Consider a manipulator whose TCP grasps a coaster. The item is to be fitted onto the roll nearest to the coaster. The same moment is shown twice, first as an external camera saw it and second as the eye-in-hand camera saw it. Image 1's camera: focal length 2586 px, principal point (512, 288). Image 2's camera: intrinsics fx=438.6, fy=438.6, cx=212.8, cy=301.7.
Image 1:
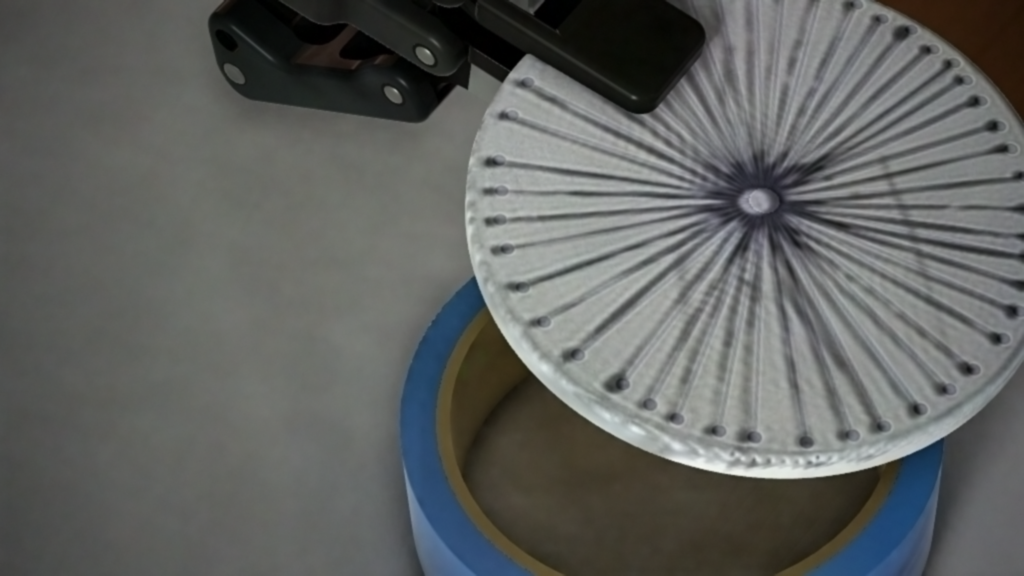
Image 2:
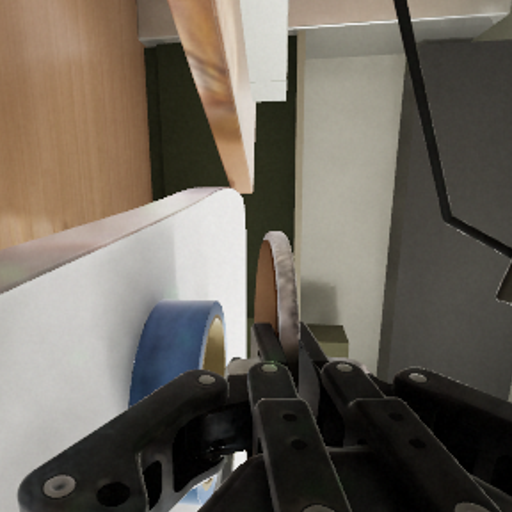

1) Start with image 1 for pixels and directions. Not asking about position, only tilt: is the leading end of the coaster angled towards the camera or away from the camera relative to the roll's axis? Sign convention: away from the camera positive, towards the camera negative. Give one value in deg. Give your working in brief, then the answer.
If it were straight, the coaster would be seen about 40° from end-on
It's seen about 35° from end-on
Its rear end leans 40 - 35 = 5° towards the camera, so its leading end points away from the camera
Answer: 5

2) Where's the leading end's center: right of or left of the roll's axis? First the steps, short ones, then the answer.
Leading end at (758, 225), roll at (670, 413)
Gap along the axis ≈ 22.8 mm
Pushed straight on, it lands at (755, 306)
Its miss has a component of 83.4 px right
Scale that way ≈ 5.59 px/mm
Offset = 83.4 / 5.59 = 14.9 mm
Answer: Right

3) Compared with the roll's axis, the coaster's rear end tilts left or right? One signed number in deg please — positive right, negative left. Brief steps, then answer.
Leading end at (758, 225)
10 mm back along its center line: (765, 193)
If it were straight, that would be at (759, 188)
The difference has a component of 6.2 px right
At about 5.83 px/mm, that's 6.2 / 5.83 = 1.1 mm
Its rear end leans asin(1.1 / 10) = 6° that way, so its leading end points left
Answer: 6

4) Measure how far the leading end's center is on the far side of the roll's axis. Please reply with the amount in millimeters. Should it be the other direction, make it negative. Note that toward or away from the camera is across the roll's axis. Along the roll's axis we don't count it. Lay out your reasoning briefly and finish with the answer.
Image 1: leading end at (758, 225), roll at (670, 413)
Image 2: leading end at (262, 345), roll at (214, 397)
Let g be the gap along the axis, d the offset away from image 1's camera, and s the offset to the right in image 1
s ≈ 14.9 mm
In image 1 it looks 32.8 mm out along the axis: 0.59 g + 0.81 d - 0.02 s = 32.8
In image 2 it looks 20.3 mm out along the axis: 0.99 g - 0.13 d + 0.07 s = 20.3
Solving: g = 22.7 mm, d = 24.4 mm
Answer: 24.4

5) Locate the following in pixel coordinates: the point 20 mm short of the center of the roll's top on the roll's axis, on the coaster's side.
(669, 344)

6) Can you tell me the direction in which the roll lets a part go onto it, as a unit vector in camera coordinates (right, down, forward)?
[0.05, 0.63, 0.78]

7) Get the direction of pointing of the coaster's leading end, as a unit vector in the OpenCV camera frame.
[-0.05, 0.54, 0.84]

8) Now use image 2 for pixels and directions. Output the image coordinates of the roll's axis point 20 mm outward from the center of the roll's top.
(256, 400)

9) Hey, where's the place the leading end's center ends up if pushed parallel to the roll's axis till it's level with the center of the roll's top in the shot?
(212, 343)

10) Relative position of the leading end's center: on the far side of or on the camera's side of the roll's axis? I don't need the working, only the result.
Camera's side

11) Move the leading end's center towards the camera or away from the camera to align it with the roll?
Away

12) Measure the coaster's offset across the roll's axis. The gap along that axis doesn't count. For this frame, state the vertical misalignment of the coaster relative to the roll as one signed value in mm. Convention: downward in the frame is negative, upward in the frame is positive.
+25.1 mm

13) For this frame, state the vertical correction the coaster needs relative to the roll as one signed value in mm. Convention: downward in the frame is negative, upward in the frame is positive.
-25.1 mm
